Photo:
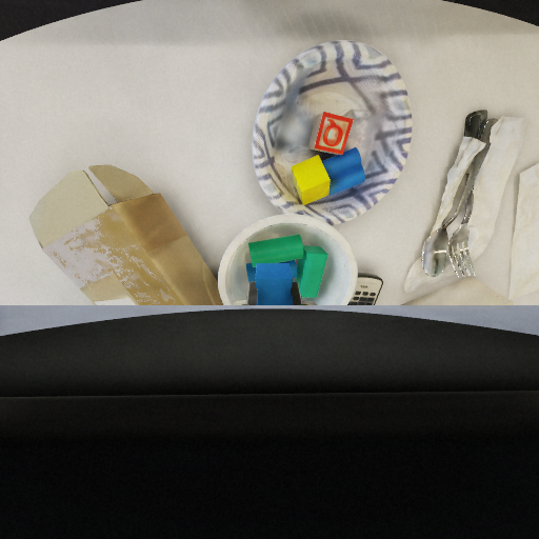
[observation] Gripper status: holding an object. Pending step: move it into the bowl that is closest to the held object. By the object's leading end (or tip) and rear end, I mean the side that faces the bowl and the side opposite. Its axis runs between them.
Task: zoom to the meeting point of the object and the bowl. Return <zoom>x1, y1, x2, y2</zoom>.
<zoom>110, 110, 440, 440</zoom>
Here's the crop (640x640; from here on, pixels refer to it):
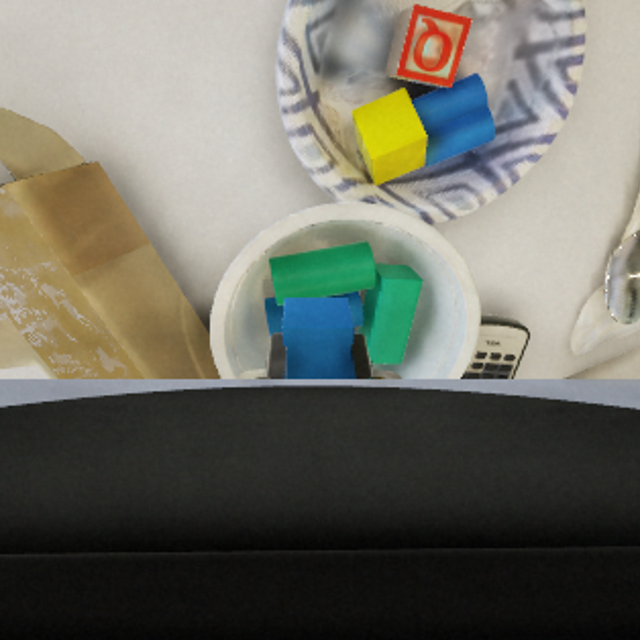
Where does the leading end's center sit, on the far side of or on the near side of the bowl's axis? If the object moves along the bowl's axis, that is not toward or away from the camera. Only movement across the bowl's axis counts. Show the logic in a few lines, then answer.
Leading end at (315, 350), bowl at (344, 337)
Gap along the axis ≈ 30.0 mm
Pushed straight in, it lands at (312, 321)
Its miss has a component of 20.7 px to the near side
Scale that way ≈ 1.52 px/mm
Offset = 20.7 / 1.52 = 13.6 mm
So: near side
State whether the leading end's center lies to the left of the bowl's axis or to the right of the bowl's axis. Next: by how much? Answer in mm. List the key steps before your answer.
Leading end at (315, 350), bowl at (344, 337)
Gap along the axis ≈ 30.0 mm
Pushed straight in, it lands at (312, 321)
Its miss has a component of 29.1 px left
Scale that way ≈ 1.75 px/mm
Offset = 29.1 / 1.75 = 16.6 mm
So: left, 16.6 mm
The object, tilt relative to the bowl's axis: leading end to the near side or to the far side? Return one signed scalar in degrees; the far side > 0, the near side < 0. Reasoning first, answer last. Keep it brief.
Leading end at (315, 350)
20 mm back along its center line: (316, 373)
If it were straight, that would be at (317, 373)
The difference has a component of 0.1 px to the far side
At about 1.78 px/mm, that's 0.1 / 1.78 = 0.1 mm
Its rear end leans asin(0.1 / 20) = 0° that way
So: 0
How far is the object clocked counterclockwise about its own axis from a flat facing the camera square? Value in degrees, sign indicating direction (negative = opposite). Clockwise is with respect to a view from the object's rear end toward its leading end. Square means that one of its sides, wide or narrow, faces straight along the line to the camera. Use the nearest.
-3
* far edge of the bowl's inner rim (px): (357, 429)
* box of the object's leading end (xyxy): [284, 296, 348, 398]
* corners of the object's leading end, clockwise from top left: (284, 296), (348, 296), (342, 397), (286, 398)
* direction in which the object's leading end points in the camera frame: [-0.02, -0.46, 0.89]
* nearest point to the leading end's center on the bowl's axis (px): (351, 367)
